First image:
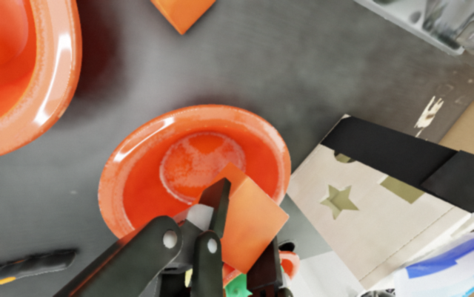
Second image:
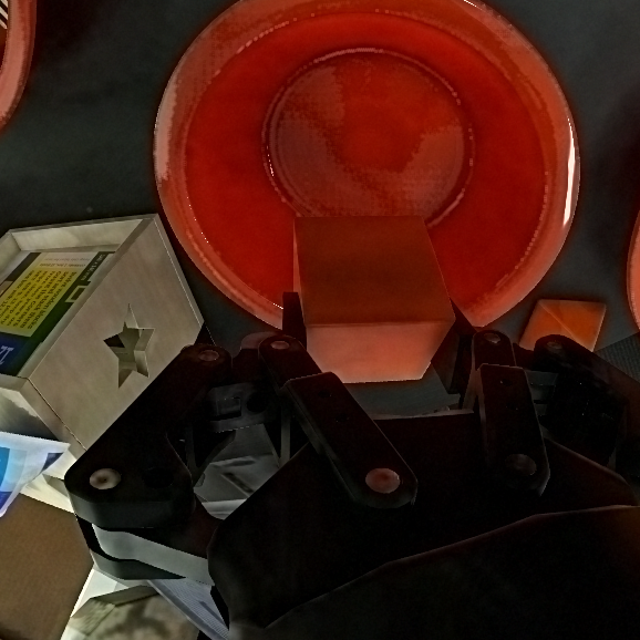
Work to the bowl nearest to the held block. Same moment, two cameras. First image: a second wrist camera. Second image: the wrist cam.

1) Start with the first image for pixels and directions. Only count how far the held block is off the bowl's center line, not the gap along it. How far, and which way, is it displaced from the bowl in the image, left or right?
13 mm right

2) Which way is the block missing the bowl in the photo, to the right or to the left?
It's missing it to the right.

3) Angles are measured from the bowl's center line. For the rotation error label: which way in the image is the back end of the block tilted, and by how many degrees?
Right, 7°

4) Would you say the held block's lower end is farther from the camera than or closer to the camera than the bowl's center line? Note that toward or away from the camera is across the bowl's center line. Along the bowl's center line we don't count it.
closer

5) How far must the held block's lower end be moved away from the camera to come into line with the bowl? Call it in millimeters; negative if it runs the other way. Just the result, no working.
8

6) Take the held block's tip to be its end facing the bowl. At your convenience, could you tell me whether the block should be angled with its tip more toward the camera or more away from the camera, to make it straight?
Toward
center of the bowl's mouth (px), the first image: (214, 198)
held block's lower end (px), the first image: (229, 197)
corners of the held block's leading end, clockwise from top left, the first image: (229, 160), (261, 191), (228, 232), (190, 203)
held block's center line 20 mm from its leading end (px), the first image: (237, 207)
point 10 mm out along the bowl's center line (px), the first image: (216, 206)
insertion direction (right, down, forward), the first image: [-0.31, -0.46, 0.83]
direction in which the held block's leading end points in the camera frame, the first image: [-0.36, -0.12, 0.93]
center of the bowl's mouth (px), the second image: (356, 202)
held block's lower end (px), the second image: (352, 254)
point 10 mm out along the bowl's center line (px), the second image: (354, 216)
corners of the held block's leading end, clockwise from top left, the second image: (293, 214), (422, 213), (399, 286), (293, 288)
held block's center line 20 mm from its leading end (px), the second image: (357, 298)
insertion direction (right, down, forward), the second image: [0.25, -0.57, 0.78]
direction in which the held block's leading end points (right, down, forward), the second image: [0.01, -0.78, 0.63]
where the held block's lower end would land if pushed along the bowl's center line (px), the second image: (356, 235)
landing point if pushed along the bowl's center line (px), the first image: (225, 187)

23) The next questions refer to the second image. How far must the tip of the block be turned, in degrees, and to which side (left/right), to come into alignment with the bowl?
14 degrees, right

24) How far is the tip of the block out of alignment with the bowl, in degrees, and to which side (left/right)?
14 degrees, left

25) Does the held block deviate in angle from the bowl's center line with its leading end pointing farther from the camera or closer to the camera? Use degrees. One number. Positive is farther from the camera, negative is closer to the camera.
-15

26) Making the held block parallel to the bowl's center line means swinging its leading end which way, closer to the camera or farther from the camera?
farther
